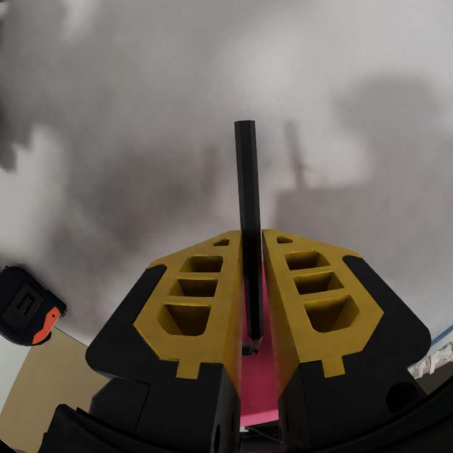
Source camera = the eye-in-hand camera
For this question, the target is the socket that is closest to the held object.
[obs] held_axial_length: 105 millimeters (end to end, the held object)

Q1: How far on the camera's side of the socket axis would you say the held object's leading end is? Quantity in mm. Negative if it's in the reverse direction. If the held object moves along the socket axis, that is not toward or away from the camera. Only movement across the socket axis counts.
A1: 5.8
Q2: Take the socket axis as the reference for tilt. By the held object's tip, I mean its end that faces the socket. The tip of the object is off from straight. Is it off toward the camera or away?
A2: toward
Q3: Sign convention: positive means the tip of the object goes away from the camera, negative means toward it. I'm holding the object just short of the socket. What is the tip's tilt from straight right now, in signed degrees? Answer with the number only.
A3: -18.2
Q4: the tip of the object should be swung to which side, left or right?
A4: left
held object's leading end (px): (256, 353)
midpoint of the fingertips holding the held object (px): (251, 239)
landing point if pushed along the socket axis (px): (254, 359)
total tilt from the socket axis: 19.8°
